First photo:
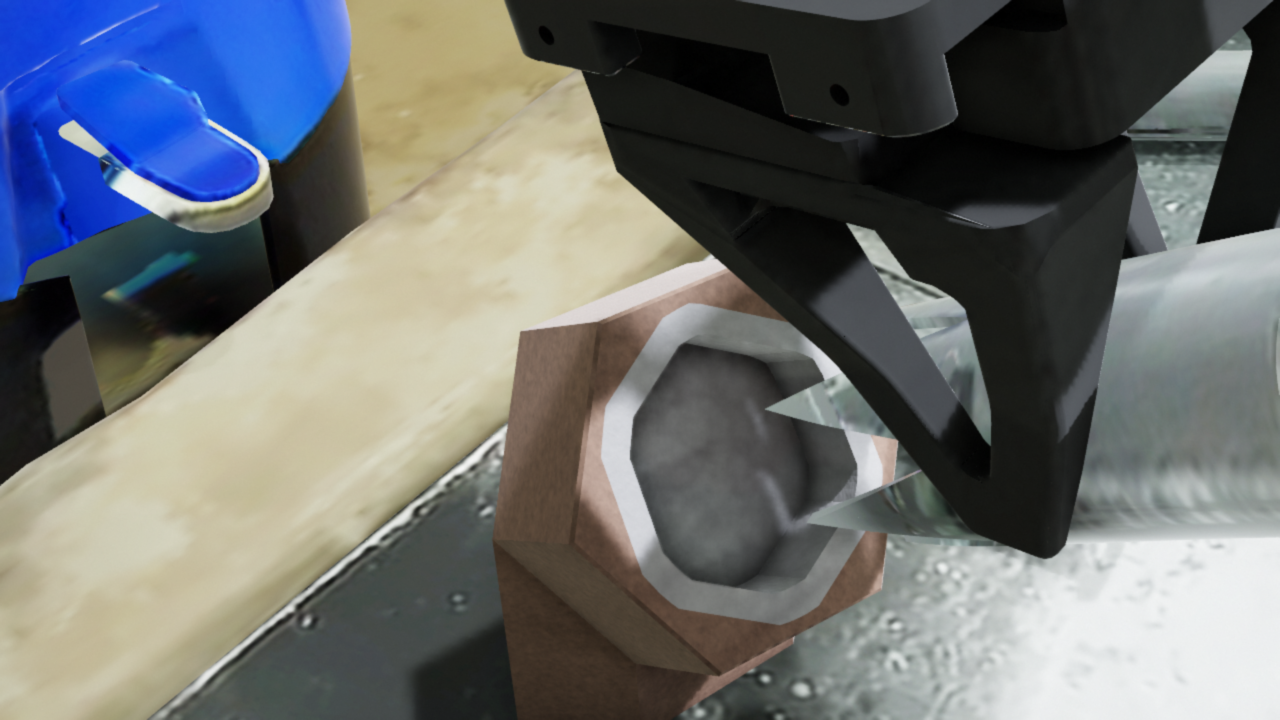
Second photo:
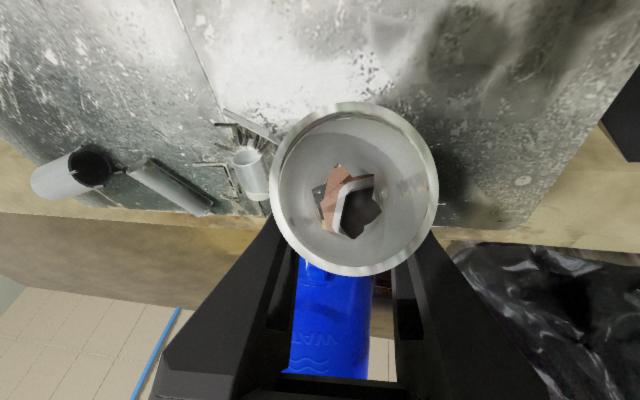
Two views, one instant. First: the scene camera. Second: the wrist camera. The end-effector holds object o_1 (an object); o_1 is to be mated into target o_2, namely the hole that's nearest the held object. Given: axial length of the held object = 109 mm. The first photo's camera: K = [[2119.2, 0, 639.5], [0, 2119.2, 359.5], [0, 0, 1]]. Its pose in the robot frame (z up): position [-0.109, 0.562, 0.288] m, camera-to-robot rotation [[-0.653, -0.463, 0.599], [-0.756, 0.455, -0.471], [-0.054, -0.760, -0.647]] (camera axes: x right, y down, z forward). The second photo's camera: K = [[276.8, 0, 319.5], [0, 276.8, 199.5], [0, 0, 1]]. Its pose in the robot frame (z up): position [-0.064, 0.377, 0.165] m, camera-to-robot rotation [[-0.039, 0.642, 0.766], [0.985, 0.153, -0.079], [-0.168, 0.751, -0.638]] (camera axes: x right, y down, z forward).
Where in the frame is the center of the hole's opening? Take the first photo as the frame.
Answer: (746, 460)
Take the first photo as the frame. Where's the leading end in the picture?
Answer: (863, 431)
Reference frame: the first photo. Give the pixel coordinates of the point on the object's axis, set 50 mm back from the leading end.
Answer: (1069, 405)
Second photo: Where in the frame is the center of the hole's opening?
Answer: (372, 217)
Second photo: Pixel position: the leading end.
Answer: (344, 204)
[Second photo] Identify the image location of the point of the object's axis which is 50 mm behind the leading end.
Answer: (346, 201)
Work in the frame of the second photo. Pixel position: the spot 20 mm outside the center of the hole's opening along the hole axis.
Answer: (377, 215)
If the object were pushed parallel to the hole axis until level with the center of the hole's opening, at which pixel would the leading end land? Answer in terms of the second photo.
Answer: (344, 205)
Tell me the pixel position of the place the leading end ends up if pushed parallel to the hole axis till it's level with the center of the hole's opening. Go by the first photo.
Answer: (840, 431)
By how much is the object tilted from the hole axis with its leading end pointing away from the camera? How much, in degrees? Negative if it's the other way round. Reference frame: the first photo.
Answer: 1.1
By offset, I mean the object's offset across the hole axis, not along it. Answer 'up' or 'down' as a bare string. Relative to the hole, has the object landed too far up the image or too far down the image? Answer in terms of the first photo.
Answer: up
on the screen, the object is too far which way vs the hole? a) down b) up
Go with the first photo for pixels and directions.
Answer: b
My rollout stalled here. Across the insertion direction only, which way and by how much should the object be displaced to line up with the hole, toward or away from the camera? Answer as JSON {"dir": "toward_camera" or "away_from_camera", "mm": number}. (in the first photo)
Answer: {"dir": "toward_camera", "mm": 18}
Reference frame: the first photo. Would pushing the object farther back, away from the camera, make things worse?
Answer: Yes
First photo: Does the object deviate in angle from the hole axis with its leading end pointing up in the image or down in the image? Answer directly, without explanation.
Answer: Down
